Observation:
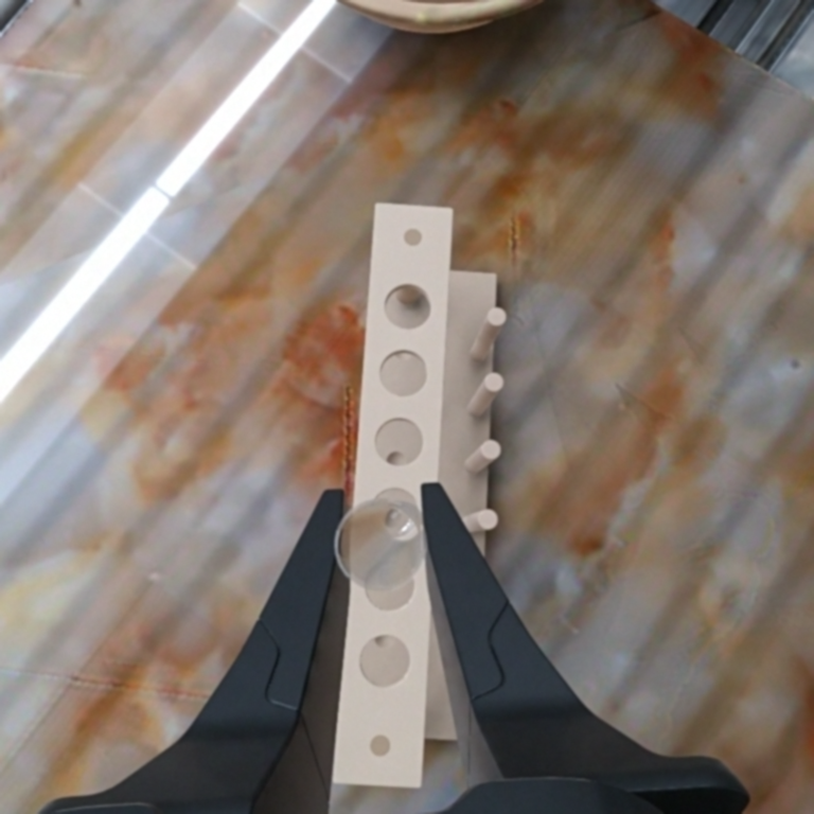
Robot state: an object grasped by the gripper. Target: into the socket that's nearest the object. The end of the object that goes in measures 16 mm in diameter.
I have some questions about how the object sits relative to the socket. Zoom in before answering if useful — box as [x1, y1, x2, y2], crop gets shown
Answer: [360, 450, 480, 570]
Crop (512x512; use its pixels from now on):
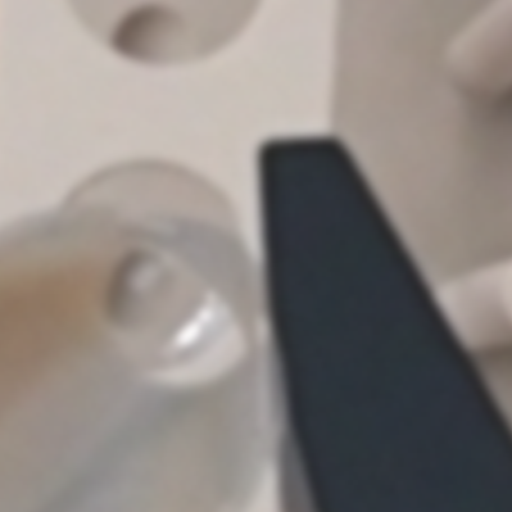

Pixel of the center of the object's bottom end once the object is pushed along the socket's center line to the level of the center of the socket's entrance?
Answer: (183, 306)

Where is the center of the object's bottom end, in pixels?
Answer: (184, 305)

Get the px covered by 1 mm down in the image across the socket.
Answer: 10.7

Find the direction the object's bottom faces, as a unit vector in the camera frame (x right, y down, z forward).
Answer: [0.02, 0.12, 0.99]

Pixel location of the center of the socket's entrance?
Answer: (148, 266)

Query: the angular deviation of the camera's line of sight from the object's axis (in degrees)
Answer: 1.8 degrees

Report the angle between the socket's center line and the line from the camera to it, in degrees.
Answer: 2.3 degrees

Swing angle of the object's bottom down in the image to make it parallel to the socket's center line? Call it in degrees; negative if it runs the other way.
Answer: +2.7

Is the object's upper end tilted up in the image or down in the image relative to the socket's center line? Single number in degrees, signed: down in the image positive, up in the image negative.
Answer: +2.7

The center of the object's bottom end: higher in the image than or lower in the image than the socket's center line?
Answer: Lower

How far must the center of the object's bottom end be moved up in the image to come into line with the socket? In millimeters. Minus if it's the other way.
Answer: +3.7

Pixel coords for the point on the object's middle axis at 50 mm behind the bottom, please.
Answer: (169, 319)

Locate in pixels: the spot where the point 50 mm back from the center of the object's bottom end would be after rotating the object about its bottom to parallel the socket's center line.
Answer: (201, 288)

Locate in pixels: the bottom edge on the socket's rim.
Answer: (147, 372)
